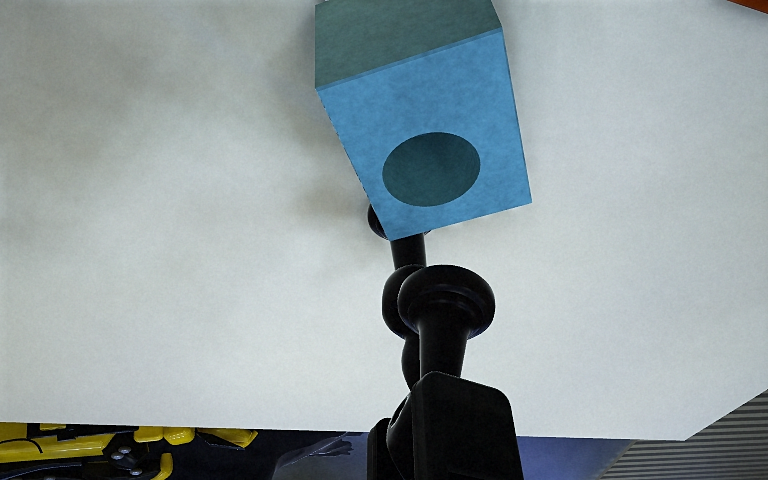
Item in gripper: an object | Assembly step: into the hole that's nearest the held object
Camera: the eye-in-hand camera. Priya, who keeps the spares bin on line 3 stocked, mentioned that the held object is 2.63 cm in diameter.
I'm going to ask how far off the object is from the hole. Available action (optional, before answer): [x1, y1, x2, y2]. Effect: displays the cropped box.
[230, 20, 630, 420]
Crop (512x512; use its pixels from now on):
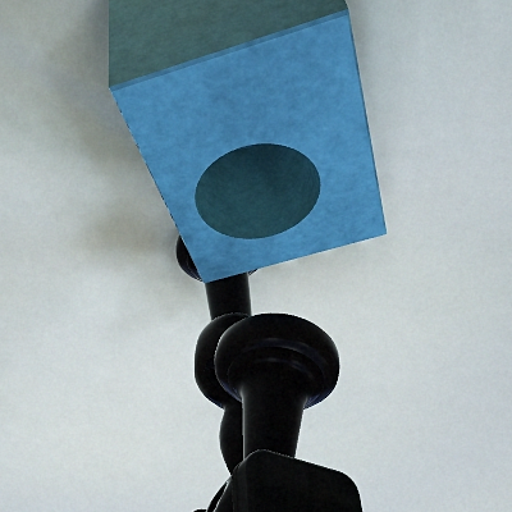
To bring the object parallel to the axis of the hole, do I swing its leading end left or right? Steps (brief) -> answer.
Leading end at (277, 354)
20 mm back along its center line: (270, 430)
If it were straight, that would be at (292, 437)
The difference has a component of 19.8 px left
At about 5.16 px/mm, that's 19.8 / 5.16 = 3.8 mm
Its tail end leans asin(3.8 / 20) = 11° that way, so its leading end points right
Answer: Left
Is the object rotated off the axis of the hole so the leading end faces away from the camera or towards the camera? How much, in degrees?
9 deg away
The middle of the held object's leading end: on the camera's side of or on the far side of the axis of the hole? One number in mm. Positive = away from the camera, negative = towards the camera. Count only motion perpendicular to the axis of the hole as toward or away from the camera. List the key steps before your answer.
Leading end at (277, 354), hole at (257, 194)
Gap along the axis ≈ 31.6 mm
Pushed straight in, it lands at (257, 248)
Its miss has a component of 52.6 px away from the camera
Scale that way ≈ 3.05 px/mm
Offset = 52.6 / 3.05 = 17.2 mm
Answer: +17.2
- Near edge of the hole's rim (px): (248, 145)
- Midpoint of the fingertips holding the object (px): (260, 499)
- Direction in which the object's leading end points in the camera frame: [0.14, -0.67, 0.73]
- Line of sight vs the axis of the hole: 43 deg
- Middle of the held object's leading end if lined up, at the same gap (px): (279, 302)
